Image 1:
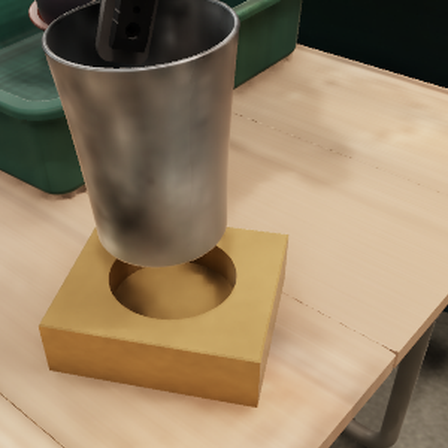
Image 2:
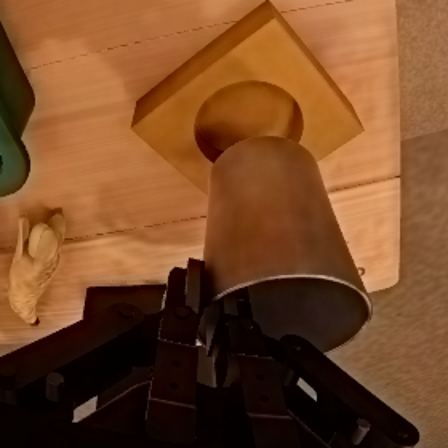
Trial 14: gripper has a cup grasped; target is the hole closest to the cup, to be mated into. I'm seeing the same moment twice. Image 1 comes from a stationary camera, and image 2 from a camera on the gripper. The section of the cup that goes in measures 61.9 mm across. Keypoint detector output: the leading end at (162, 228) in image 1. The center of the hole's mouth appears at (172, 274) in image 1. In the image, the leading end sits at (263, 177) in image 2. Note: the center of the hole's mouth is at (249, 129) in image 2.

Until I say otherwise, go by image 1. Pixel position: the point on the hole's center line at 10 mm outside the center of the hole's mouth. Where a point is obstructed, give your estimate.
(171, 259)
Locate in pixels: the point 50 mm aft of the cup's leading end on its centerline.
(151, 133)
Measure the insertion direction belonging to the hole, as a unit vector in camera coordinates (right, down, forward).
[0.03, 0.74, 0.67]
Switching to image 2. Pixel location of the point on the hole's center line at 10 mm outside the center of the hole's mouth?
(250, 138)
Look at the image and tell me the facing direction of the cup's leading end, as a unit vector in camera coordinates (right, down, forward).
[-0.11, -0.58, 0.81]
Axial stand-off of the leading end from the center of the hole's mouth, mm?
37 mm
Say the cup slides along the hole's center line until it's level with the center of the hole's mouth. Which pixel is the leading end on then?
(257, 139)
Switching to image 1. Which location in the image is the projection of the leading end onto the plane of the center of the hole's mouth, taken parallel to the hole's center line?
(166, 286)
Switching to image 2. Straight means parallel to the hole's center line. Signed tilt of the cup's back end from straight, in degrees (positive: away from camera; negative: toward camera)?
+2°
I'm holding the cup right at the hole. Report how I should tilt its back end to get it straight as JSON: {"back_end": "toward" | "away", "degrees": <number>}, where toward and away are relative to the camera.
{"back_end": "toward", "degrees": 2}
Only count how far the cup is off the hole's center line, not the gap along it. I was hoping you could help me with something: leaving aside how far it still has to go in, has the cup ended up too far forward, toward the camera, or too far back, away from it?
back
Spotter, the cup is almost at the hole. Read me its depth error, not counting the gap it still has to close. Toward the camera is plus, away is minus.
-8 mm
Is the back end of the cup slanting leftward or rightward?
It slants leftward.
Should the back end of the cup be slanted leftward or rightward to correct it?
It should be slanted rightward.
